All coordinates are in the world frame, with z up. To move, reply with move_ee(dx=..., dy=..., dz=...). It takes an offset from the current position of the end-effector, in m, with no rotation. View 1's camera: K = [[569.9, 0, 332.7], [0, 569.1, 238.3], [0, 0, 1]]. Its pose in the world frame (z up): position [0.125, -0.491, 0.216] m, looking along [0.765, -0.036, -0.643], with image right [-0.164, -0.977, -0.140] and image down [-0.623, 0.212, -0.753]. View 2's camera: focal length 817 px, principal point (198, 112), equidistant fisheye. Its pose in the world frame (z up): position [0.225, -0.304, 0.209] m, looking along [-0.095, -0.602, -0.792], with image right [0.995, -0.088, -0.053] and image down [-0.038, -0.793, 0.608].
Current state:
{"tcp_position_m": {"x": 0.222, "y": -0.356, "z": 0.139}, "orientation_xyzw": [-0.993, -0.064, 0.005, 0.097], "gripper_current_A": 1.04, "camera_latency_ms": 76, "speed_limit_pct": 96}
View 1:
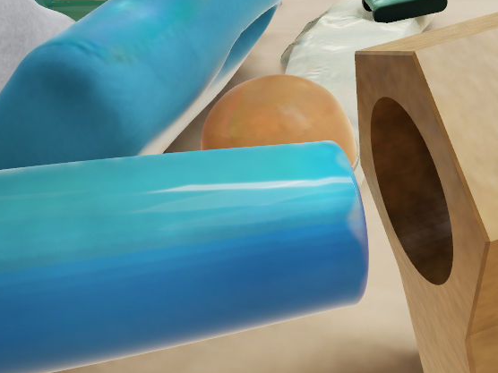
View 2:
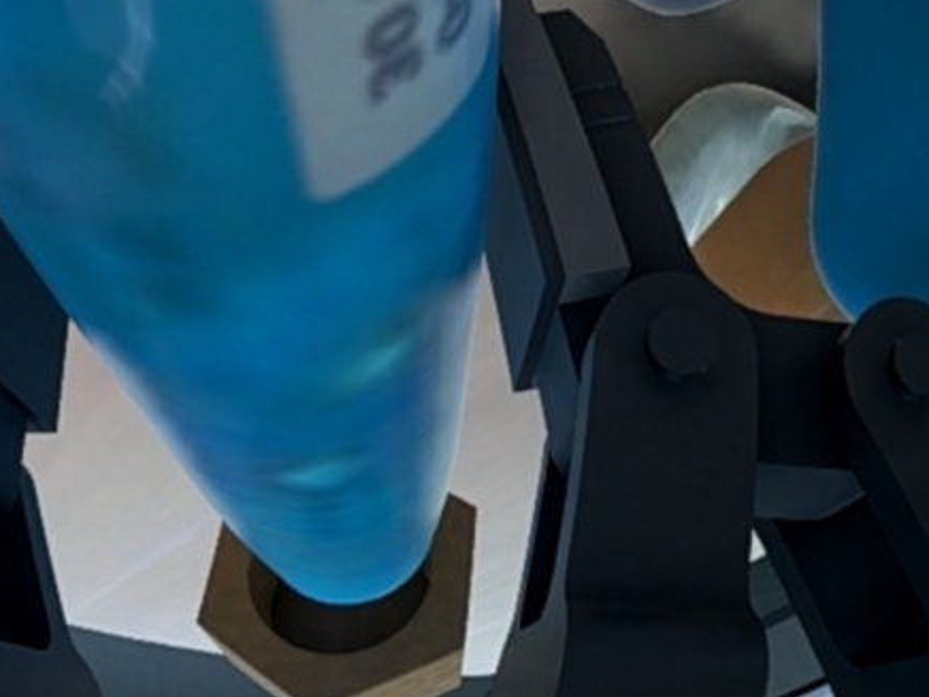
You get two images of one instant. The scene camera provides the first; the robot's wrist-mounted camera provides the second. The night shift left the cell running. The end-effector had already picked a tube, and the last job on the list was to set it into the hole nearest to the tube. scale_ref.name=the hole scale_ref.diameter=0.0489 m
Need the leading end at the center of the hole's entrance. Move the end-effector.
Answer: move_ee(dx=-0.002, dy=-0.017, dz=0.006)
